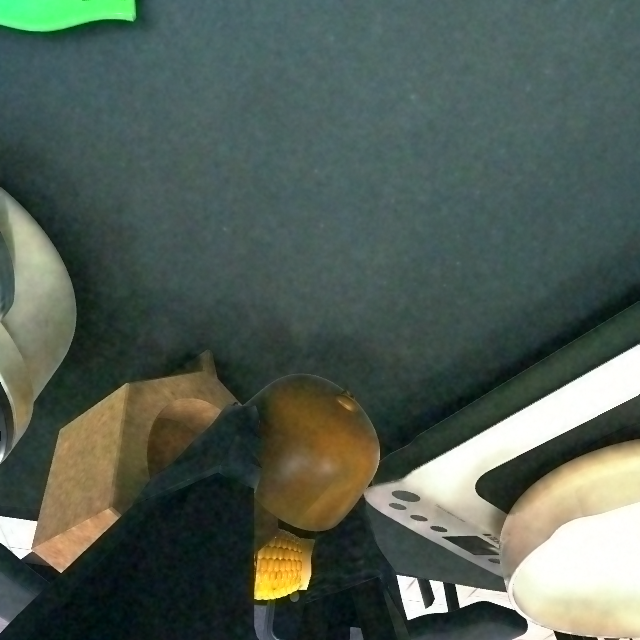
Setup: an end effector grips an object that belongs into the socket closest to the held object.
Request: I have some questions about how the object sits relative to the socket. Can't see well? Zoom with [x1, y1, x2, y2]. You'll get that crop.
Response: [20, 260, 400, 640]
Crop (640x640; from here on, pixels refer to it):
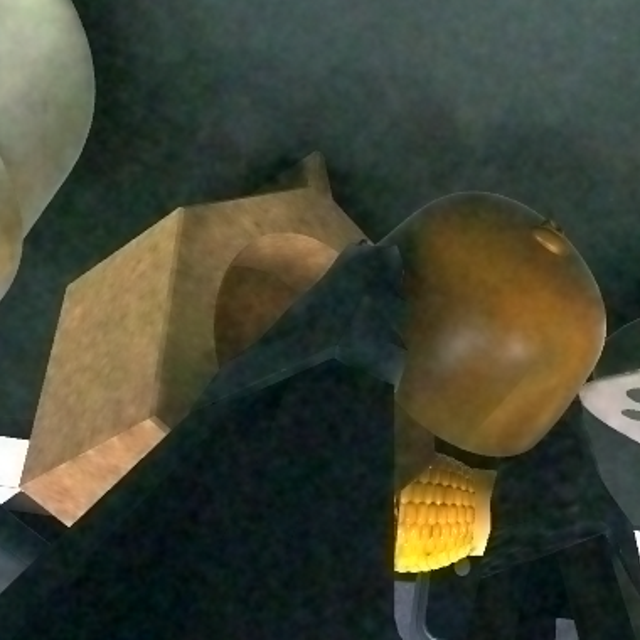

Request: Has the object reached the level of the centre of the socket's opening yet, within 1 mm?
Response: no
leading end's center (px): (448, 347)
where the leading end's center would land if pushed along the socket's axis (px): (323, 405)
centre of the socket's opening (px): (318, 342)

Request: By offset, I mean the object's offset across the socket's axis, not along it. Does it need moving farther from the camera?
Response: Yes.

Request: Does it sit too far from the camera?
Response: No.

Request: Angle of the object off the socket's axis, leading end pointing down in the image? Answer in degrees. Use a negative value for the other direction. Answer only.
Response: 17

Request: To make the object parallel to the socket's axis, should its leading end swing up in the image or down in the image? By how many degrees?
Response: up, 17°
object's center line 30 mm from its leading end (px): (555, 237)
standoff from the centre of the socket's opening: 33.5 mm

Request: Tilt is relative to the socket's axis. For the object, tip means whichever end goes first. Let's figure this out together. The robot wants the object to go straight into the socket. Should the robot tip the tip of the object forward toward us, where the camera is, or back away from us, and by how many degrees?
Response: Back away from us, 3 degrees.
